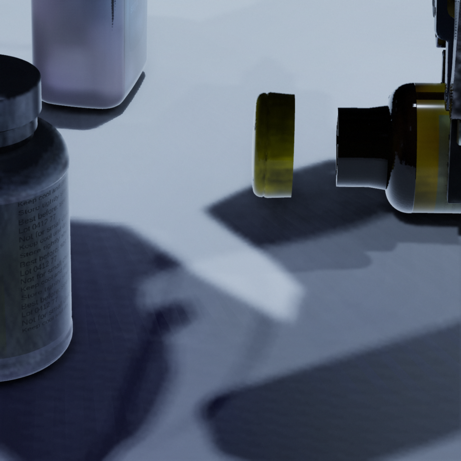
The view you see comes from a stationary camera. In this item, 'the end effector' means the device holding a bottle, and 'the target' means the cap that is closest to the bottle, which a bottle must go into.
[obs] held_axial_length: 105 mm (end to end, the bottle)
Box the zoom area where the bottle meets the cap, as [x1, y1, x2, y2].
[211, 0, 461, 250]
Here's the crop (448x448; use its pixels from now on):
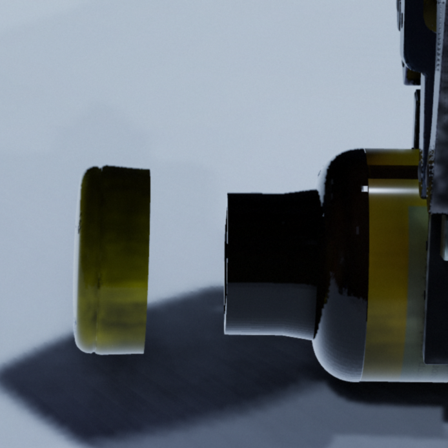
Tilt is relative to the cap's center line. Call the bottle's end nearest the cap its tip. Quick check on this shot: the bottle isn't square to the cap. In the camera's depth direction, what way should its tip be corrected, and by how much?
Toward the camera, 2°
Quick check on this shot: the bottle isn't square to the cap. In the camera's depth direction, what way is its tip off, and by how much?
Away from the camera, 2°
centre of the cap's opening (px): [146, 260]
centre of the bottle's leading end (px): [225, 263]
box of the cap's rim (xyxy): [142, 174, 150, 346]
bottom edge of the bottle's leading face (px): [224, 334]
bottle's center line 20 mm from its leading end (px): [319, 264]
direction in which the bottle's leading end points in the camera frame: [-1.00, -0.02, 0.04]
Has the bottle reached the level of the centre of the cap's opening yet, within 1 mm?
no
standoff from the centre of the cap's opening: 17.1 mm
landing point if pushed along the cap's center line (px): [146, 260]
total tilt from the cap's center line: 2°
